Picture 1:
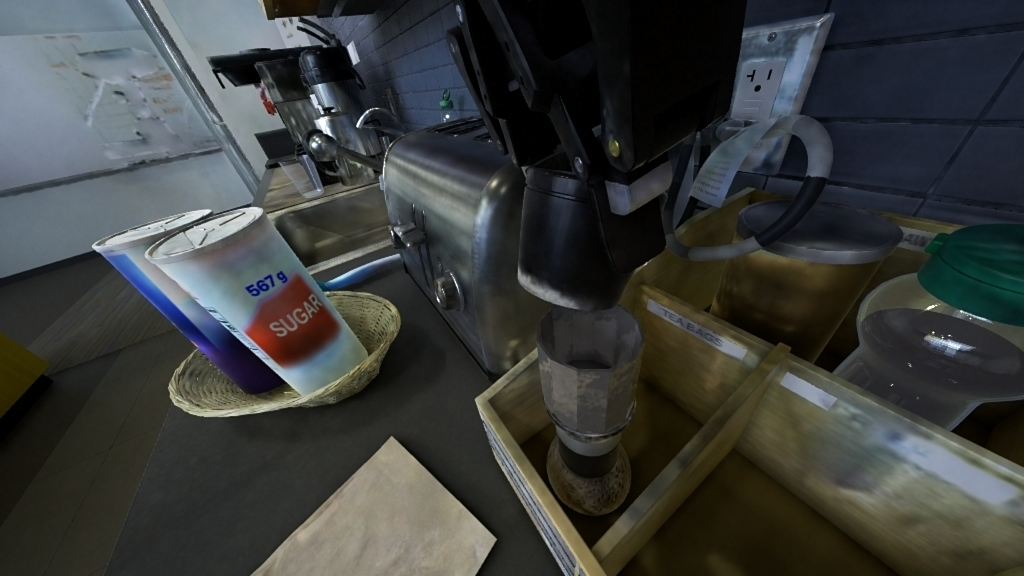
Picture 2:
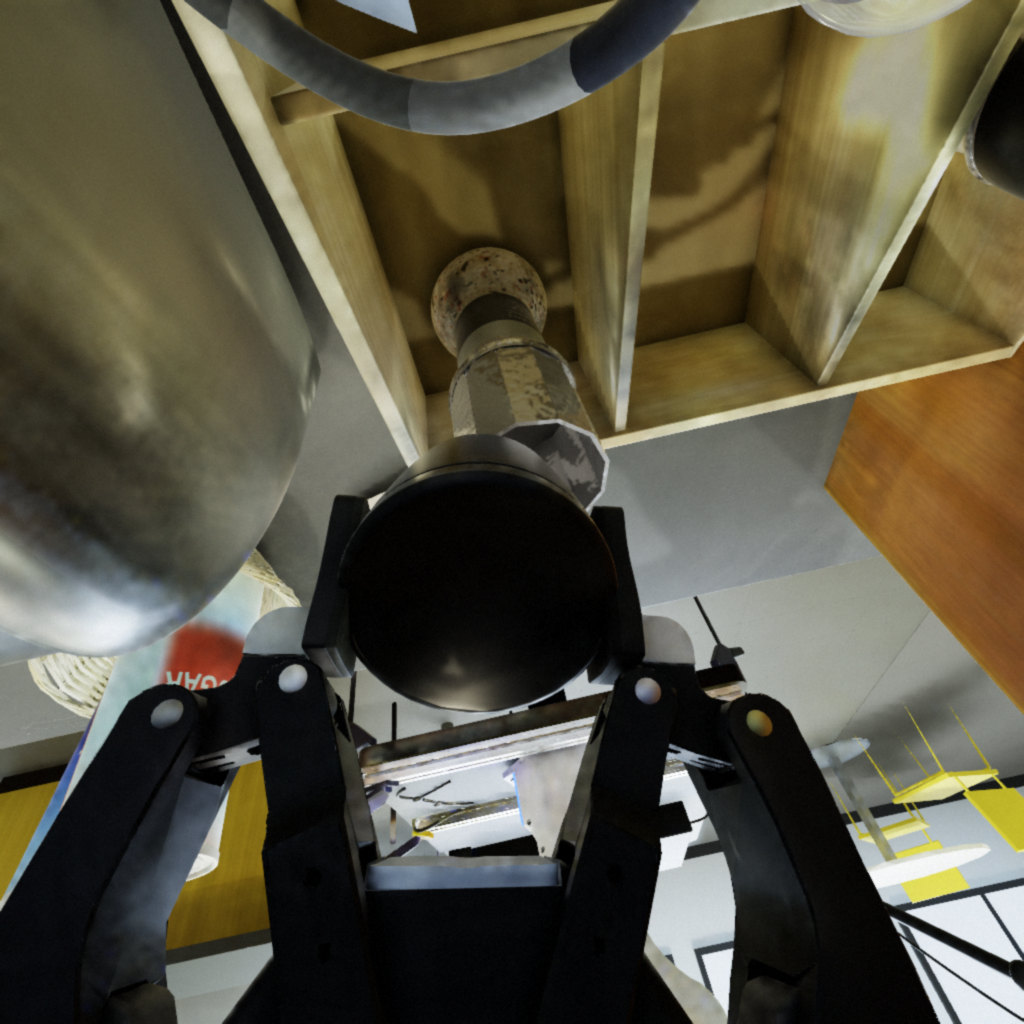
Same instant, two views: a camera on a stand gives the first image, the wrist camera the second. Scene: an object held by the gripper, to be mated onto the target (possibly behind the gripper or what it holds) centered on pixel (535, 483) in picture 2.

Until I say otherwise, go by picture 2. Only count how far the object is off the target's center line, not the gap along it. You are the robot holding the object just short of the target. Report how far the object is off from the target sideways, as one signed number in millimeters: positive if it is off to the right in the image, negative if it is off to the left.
-18.6 mm
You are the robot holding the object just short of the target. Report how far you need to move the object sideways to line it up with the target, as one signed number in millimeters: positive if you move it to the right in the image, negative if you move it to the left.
+18.6 mm
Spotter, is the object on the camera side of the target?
Yes
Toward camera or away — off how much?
3.6 mm toward the camera.
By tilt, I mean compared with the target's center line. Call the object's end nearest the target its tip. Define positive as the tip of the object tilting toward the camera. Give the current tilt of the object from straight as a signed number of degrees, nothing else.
-23
